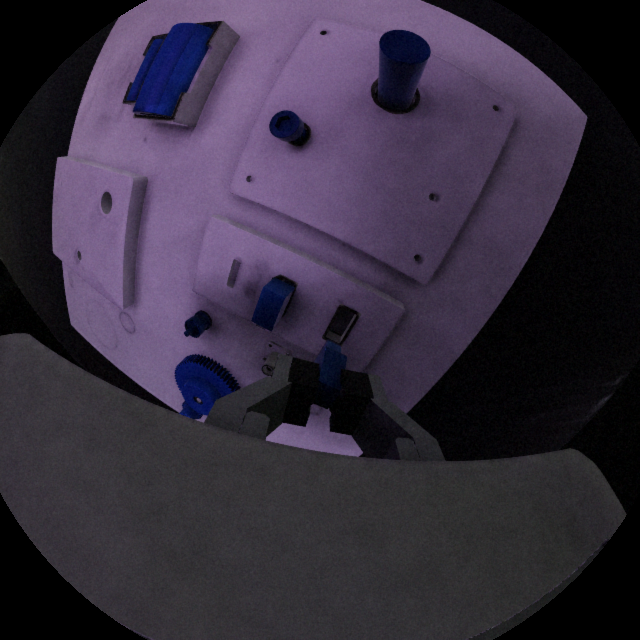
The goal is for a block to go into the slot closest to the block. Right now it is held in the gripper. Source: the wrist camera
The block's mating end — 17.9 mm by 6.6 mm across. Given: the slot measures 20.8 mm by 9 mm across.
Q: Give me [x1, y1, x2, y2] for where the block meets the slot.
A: [220, 260, 390, 430]
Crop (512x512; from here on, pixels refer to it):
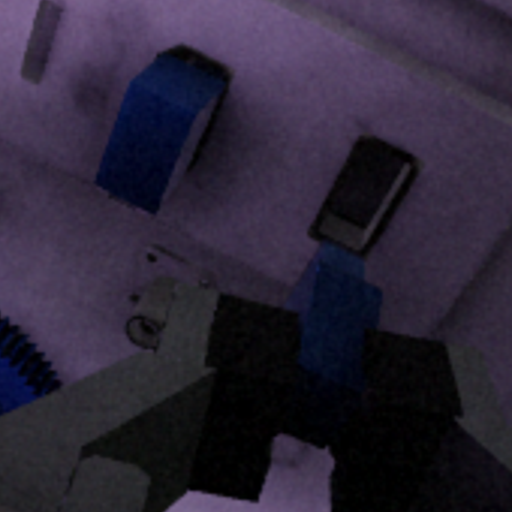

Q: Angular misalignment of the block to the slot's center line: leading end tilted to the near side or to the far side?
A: far side
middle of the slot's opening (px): (363, 200)

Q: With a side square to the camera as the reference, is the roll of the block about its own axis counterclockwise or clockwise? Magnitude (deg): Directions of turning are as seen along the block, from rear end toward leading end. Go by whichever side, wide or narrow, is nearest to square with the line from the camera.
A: 28° clockwise

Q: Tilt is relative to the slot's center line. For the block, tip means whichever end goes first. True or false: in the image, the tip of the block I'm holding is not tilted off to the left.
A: False

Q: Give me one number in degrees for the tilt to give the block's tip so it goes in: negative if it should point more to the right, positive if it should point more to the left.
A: -8°
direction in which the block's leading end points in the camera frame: [0.02, -0.38, 0.92]
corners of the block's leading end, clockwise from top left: (324, 235), (364, 255), (303, 347), (265, 330)
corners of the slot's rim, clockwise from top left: (366, 142), (413, 166), (359, 254), (316, 233)

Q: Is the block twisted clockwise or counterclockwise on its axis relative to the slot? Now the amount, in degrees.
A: 3° clockwise
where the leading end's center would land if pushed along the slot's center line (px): (343, 196)
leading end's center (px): (313, 294)
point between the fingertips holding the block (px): (314, 356)
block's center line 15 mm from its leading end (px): (312, 354)
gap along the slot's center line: 30.2 mm
